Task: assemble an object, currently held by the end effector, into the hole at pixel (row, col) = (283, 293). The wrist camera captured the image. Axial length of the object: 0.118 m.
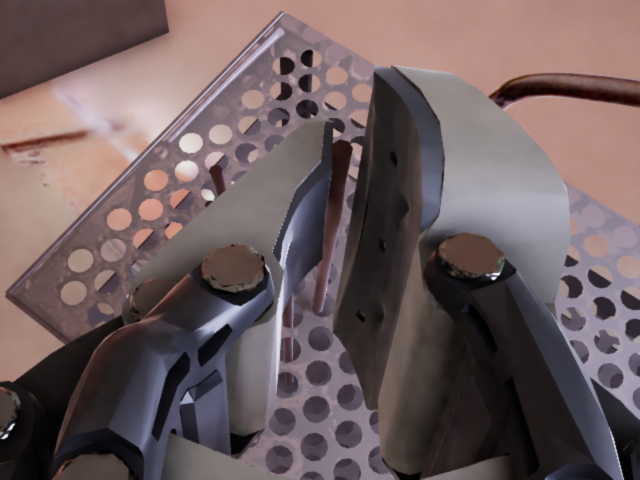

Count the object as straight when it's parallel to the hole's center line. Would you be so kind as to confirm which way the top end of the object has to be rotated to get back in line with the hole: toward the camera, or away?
Away
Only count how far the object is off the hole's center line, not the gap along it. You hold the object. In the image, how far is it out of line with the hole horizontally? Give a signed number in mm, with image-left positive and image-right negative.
-8 mm
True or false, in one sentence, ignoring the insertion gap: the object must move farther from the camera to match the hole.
True, it must move farther from the camera.
